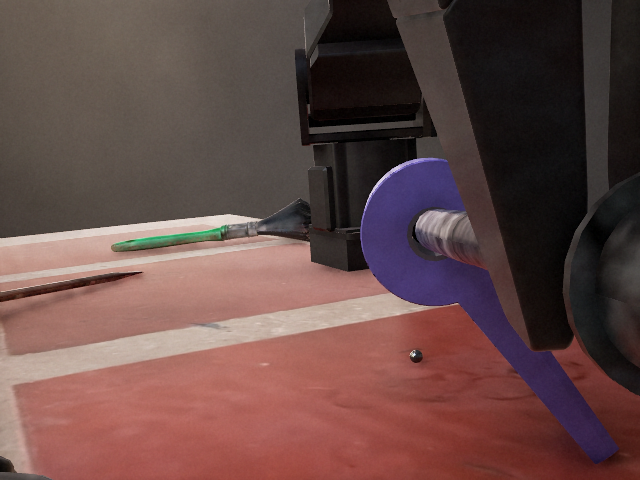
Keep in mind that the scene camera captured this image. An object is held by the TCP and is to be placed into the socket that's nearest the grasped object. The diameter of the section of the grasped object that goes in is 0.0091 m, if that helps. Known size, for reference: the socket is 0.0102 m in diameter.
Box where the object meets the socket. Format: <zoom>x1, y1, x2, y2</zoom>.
<zoom>370, 180, 470, 280</zoom>
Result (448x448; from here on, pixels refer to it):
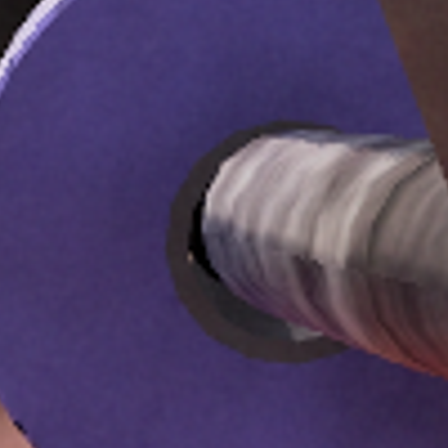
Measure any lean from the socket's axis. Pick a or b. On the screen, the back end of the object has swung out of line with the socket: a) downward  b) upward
b
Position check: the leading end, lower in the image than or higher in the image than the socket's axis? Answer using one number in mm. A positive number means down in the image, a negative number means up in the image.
-1.6
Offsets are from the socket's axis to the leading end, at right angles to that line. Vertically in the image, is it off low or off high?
High
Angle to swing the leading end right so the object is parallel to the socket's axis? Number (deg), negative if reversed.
6
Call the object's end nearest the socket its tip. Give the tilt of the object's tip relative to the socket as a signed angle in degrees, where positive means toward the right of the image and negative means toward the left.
-6°
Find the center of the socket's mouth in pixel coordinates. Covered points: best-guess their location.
(289, 242)
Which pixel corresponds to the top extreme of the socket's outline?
(291, 142)
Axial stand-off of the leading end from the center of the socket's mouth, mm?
Unclear from nearly end-on: roughly 0 to 17 mm. A side view would help.
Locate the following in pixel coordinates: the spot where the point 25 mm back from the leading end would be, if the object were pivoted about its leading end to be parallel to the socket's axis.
(329, 287)
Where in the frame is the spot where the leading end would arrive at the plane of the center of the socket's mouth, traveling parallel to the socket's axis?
(283, 211)
